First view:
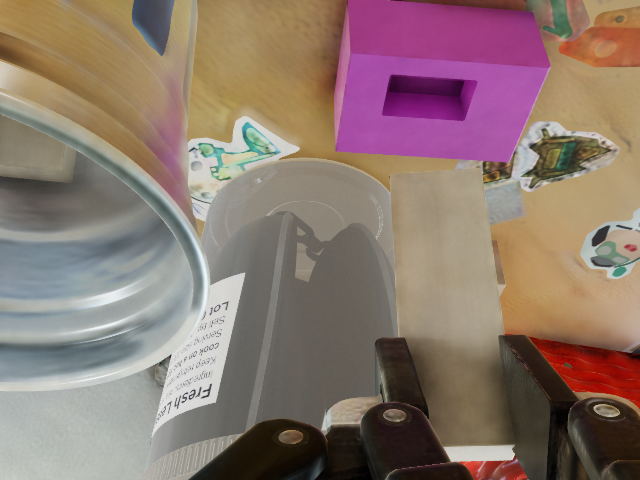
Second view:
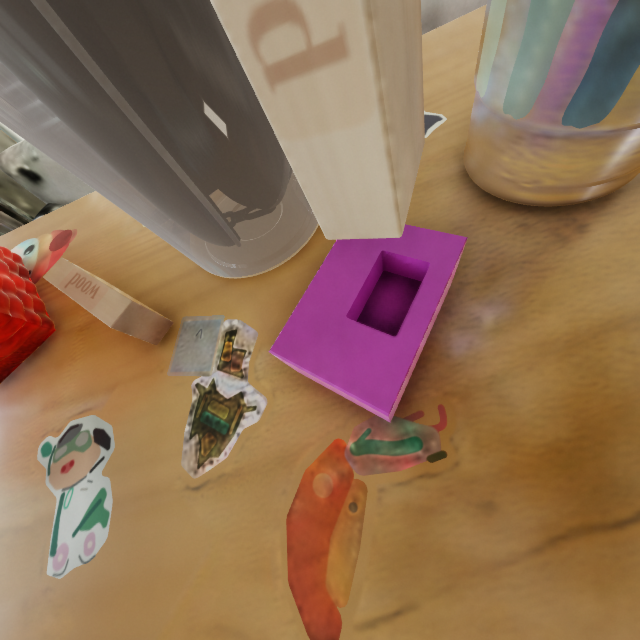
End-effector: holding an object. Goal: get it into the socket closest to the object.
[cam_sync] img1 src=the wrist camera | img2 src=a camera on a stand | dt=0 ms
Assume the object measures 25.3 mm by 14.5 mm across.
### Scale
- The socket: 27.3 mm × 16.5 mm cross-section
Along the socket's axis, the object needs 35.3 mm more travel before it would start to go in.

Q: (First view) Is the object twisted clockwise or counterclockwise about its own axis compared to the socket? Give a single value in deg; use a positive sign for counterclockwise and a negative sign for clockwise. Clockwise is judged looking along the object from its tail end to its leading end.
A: +12
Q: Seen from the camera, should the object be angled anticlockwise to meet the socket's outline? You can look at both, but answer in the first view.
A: No
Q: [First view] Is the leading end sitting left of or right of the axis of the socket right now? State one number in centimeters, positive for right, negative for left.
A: -0.20
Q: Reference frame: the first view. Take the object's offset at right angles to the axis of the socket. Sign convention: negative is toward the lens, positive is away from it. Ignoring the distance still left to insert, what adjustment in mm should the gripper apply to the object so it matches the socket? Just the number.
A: -1.5
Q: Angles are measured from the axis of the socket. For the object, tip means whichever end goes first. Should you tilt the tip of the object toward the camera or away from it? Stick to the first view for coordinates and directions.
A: away
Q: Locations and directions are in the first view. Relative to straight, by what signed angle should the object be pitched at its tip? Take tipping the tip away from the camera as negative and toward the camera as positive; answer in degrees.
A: -7°
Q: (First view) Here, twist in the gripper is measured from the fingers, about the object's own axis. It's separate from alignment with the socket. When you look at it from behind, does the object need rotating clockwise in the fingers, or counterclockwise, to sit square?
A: clockwise
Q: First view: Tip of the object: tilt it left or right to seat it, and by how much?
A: Left by 2°
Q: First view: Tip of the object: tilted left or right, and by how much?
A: Right by 2°
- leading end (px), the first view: (434, 185)
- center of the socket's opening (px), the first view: (428, 98)
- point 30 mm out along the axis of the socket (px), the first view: (439, 166)
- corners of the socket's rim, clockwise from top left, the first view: (390, 74), (478, 80), (464, 121), (381, 115)
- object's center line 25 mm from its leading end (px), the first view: (441, 261)
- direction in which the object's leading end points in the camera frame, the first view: [0.01, -0.86, 0.52]
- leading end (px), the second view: (376, 191)
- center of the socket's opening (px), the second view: (388, 290)
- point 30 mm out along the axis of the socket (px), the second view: (384, 218)
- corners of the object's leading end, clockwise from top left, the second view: (357, 155), (425, 143), (402, 239), (325, 241)
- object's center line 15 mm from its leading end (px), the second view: (358, 106)
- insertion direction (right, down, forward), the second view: [0.26, 0.41, 0.88]
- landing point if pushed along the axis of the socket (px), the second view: (383, 284)
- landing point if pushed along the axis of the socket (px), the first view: (422, 103)
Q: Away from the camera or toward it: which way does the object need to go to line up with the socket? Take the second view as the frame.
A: toward
